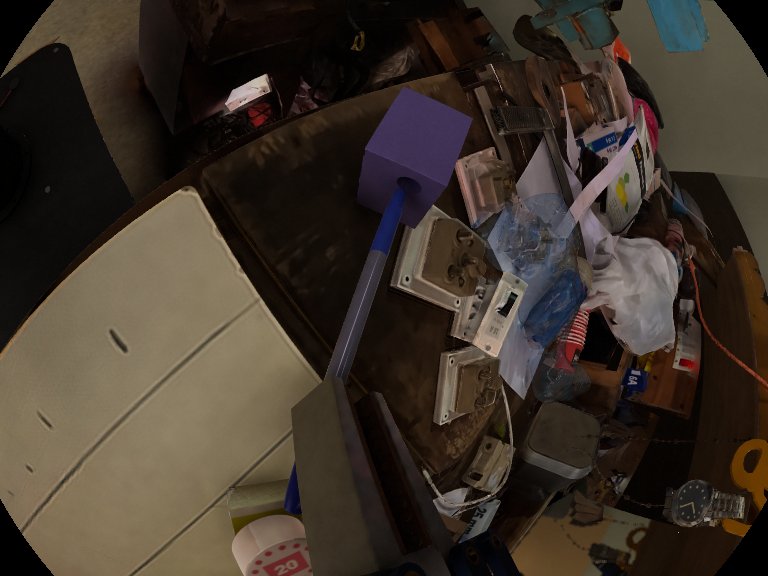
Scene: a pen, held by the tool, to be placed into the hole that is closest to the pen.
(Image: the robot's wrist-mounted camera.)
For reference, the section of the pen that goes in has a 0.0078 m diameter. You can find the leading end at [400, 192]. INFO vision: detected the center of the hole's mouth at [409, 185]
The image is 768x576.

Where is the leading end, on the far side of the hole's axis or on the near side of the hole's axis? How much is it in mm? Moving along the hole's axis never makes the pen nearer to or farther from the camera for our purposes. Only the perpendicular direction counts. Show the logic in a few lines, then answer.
Leading end at [400, 192], hole at [409, 185]
Gap along the axis ≈ 3.2 mm
Pushed straight in, it lands at [403, 186]
Its miss has a component of 4.0 px to the far side
Scale that way ≈ 1.08 px/mm
Offset = 4.0 / 1.08 = 3.7 mm
Answer: far side, 3.7 mm

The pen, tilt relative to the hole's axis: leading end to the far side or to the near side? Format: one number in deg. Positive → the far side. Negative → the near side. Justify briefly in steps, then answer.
If it were straight, the pen would be seen about 60° from end-on
It's seen about 48° from end-on
Its back end leans 60 - 48 = 12° to the near side, so its leading end points to the far side
Answer: 12

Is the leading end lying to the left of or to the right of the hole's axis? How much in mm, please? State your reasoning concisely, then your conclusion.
Leading end at [400, 192], hole at [409, 185]
Gap along the axis ≈ 3.2 mm
Pushed straight in, it lands at [403, 186]
Its miss has a component of 4.8 px left
Scale that way ≈ 2.1 px/mm
Offset = 4.8 / 2.1 = 2.3 mm
Answer: left, 2.3 mm

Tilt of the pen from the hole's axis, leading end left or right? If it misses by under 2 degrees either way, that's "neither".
left

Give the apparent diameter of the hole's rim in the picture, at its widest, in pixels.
27 px

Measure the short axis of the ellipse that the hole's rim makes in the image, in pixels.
14 px

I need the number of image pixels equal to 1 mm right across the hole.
2.1

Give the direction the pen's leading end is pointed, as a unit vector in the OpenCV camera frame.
[0.28, -0.87, 0.40]
